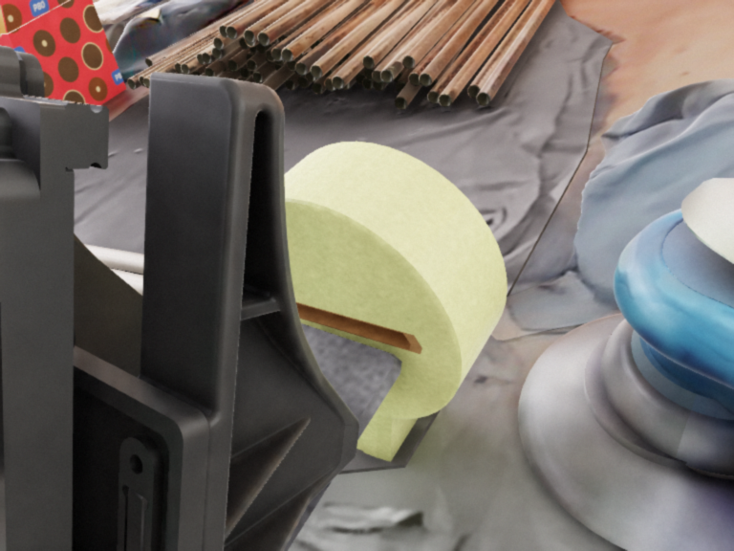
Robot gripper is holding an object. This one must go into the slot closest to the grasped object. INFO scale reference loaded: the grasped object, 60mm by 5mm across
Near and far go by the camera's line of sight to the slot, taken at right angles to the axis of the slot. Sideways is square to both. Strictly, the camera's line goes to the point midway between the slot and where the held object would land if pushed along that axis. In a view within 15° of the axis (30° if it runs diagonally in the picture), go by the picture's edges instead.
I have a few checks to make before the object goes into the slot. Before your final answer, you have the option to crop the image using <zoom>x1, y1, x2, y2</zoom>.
<zoom>220, 190, 470, 440</zoom>
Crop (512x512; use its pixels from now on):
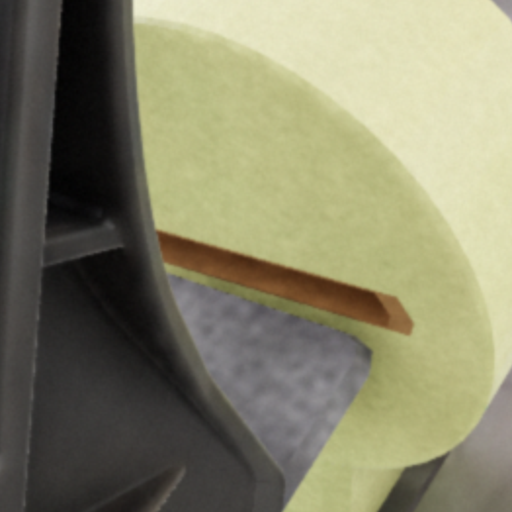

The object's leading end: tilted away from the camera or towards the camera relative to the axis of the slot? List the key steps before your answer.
If it were straight, the object would be seen about 58° from end-on
It's seen about 62° from end-on
Its tail end leans 62 - 58 = 4° away from the camera, so its leading end points towards the camera
Answer: Towards

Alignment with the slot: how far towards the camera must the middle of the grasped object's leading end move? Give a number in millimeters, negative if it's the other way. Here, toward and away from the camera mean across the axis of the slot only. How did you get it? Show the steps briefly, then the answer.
Leading end at (235, 295), slot at (230, 266)
Gap along the axis ≈ 0.6 mm
Pushed straight in, it lands at (237, 292)
Its miss has a component of 15.1 px away from the camera
Scale that way ≈ 3.18 px/mm
Offset = 15.1 / 3.18 = 4.7 mm
Answer: +4.7
